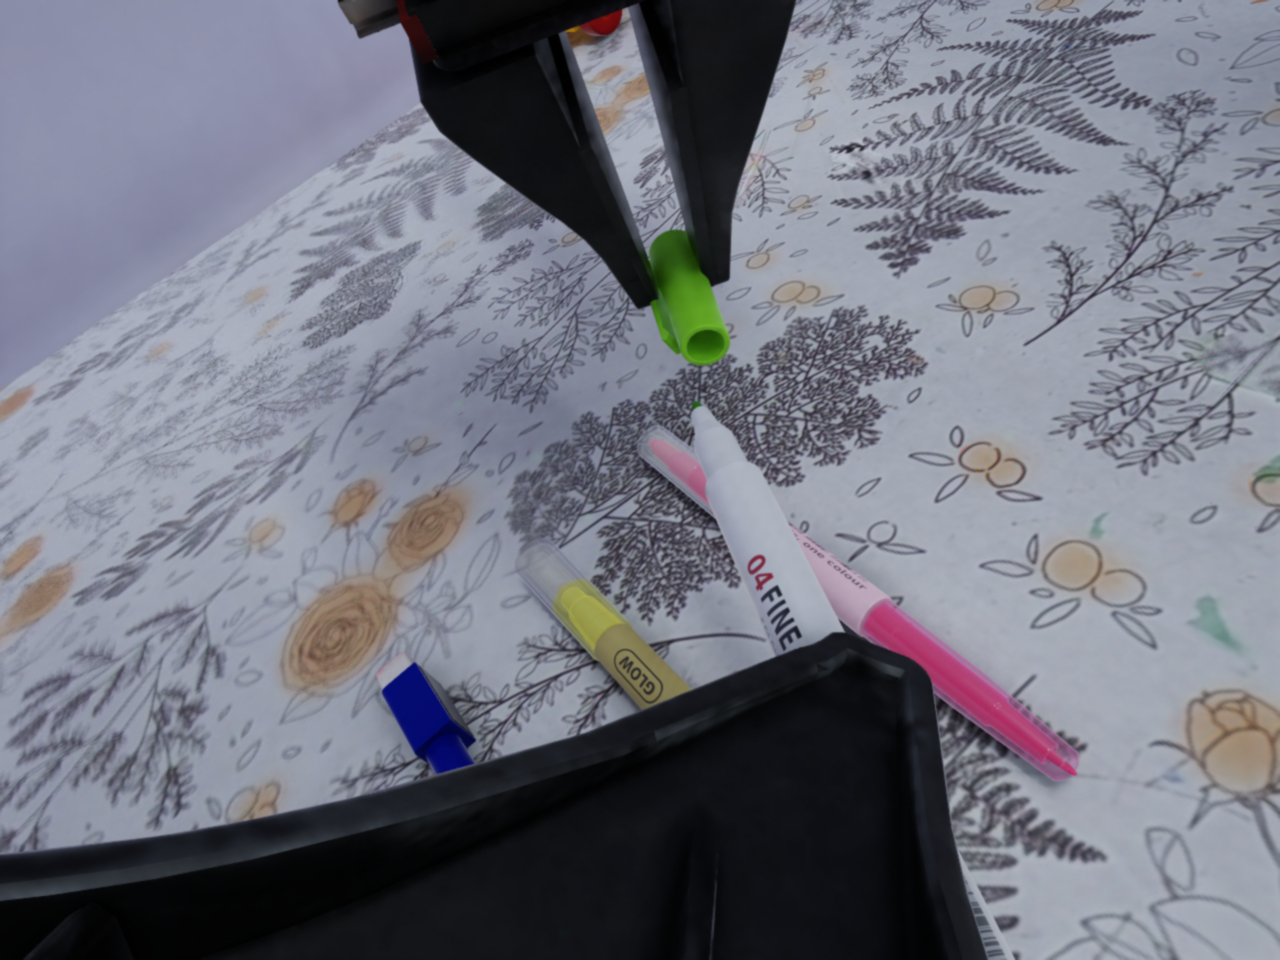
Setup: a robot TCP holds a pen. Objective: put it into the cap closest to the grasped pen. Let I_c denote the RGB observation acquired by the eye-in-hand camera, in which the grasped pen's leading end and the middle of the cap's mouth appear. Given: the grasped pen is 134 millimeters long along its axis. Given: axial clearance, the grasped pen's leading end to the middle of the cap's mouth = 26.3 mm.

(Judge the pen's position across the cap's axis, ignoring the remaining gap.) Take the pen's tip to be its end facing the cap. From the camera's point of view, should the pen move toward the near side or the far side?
Toward the far side.
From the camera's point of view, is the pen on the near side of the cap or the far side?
The near side.
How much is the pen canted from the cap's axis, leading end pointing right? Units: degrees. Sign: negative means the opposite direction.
-5.6
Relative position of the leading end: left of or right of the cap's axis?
left
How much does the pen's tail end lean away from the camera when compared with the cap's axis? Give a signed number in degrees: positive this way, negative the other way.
-0.7
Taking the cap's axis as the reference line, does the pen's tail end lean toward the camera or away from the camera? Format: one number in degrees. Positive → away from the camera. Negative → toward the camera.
-0.7
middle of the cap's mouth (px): x=705, y=345
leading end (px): x=694, y=402
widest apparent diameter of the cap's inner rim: 38 px
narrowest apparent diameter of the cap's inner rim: 30 px
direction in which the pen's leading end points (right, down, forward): [-0.23, -0.66, 0.72]
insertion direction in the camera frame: [-0.14, -0.70, 0.70]
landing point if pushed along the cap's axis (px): x=671, y=324
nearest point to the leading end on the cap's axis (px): x=731, y=423
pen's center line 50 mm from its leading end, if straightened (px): x=758, y=614
